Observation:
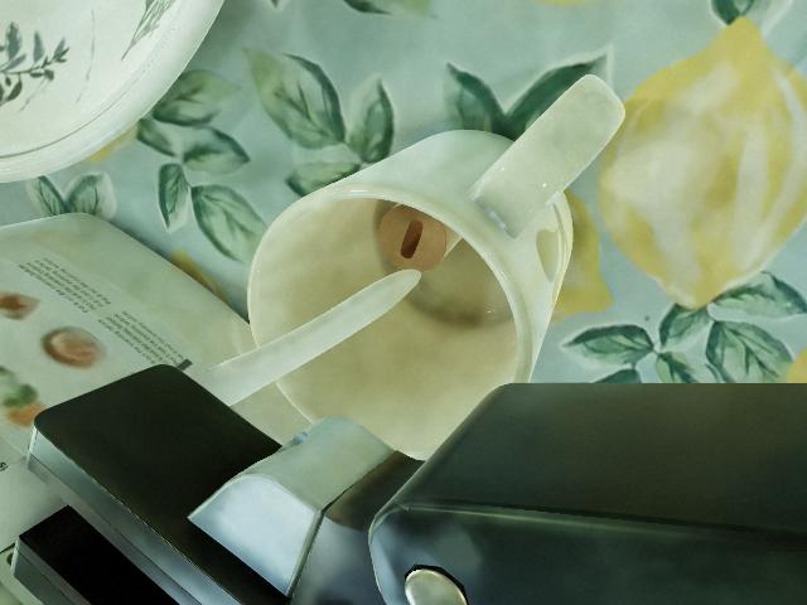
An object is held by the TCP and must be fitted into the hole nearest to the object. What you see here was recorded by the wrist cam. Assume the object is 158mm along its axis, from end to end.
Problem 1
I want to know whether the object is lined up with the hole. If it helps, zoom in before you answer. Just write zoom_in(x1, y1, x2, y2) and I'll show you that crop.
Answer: zoom_in(350, 190, 520, 360)
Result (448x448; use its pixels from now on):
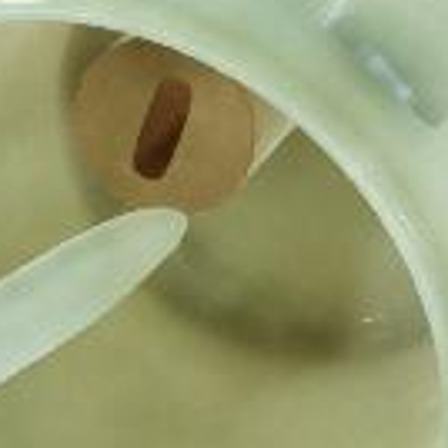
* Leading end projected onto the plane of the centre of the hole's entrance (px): [203, 199]
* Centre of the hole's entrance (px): [161, 129]
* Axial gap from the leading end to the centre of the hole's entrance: 9 mm
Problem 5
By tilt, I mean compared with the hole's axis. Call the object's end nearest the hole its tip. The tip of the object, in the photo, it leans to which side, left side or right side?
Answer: right
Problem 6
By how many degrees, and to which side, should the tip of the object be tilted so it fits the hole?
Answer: 3° to the left
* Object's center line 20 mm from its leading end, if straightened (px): [118, 290]
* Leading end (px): [179, 224]
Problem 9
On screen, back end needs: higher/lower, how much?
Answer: Lower, 8°
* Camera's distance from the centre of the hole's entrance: 19.9 cm
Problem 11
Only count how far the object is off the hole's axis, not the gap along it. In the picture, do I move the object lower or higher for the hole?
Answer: Move it higher in the picture.
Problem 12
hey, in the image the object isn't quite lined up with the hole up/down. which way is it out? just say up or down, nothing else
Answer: down
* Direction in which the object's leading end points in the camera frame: [0.39, -0.26, 0.88]
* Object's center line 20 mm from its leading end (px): [109, 264]
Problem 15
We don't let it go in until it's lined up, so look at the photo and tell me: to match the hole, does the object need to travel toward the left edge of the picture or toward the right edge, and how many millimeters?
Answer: Toward the left edge, 5 mm
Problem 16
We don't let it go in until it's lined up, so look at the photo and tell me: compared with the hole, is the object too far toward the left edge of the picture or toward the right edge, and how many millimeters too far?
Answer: Toward the right edge, 5 mm
